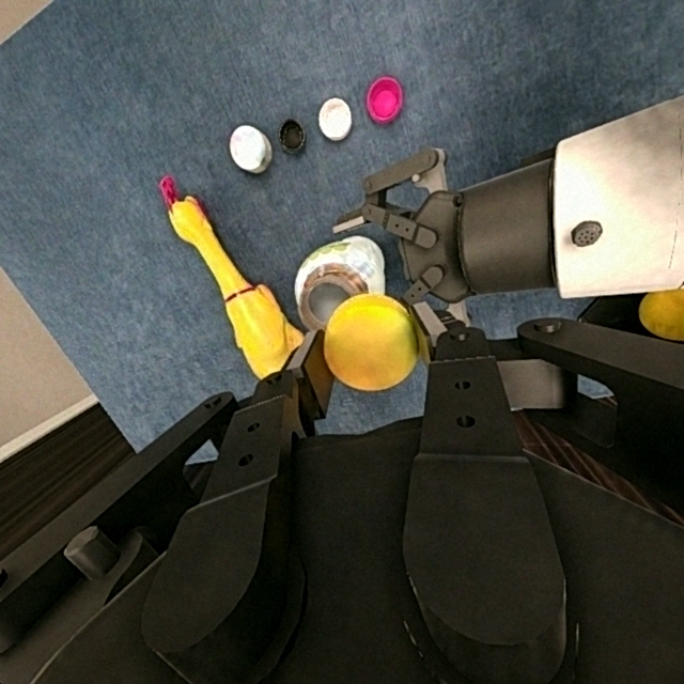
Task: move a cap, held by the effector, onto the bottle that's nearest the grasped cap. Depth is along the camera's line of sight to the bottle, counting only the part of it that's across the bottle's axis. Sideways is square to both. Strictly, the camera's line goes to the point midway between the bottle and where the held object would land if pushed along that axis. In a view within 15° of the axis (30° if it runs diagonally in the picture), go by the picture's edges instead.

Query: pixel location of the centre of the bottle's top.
(327, 309)
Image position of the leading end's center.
(369, 335)
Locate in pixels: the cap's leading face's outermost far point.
(353, 369)
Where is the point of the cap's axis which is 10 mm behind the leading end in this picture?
(370, 344)
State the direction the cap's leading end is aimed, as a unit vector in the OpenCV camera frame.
[0.07, -0.40, 0.91]
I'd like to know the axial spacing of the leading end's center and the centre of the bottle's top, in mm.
26.4
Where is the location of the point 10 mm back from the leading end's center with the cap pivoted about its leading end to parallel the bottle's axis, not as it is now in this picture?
(368, 344)
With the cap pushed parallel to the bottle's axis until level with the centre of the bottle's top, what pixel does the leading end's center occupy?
(372, 317)
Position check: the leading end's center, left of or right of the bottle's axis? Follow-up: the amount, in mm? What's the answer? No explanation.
24.7 mm right
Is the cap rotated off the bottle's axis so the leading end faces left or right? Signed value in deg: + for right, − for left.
-4
